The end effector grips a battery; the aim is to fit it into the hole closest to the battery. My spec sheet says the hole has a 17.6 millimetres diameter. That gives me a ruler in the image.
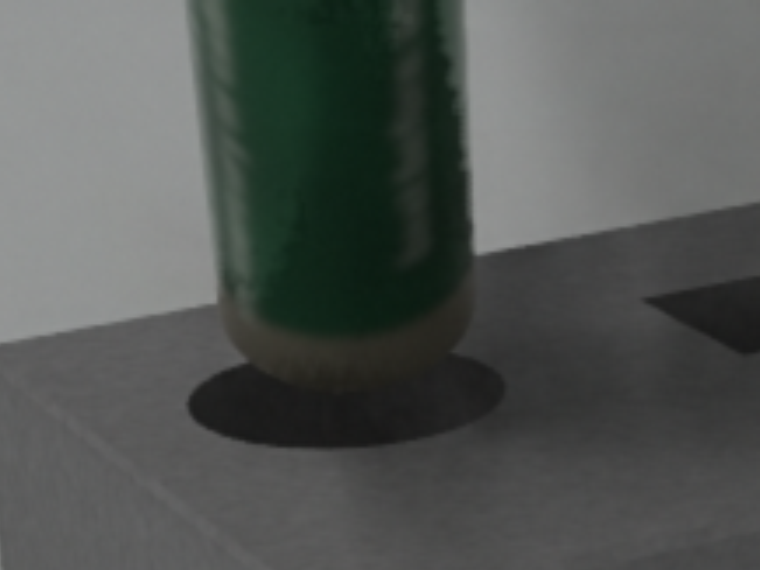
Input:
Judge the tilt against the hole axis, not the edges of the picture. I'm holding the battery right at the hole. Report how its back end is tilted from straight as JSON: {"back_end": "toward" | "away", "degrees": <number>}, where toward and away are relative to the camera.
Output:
{"back_end": "toward", "degrees": 28}
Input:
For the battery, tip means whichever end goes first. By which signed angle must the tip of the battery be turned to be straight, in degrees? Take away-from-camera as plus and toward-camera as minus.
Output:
-28°
